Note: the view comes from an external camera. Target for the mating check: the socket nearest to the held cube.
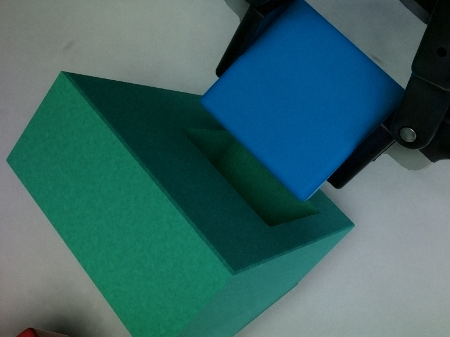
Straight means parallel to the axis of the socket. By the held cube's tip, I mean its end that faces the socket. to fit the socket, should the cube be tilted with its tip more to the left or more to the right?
right
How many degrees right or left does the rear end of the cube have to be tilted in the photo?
4° left.
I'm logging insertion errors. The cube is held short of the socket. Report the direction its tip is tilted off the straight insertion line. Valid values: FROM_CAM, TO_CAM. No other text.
TO_CAM
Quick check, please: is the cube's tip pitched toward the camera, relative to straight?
Yes
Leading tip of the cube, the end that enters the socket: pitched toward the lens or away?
Toward the lens
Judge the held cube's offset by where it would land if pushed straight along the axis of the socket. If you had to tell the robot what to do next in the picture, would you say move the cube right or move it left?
I'd say move it right.
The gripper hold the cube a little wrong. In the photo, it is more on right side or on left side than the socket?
Left side
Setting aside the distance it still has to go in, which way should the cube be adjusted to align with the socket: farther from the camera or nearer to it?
Farther
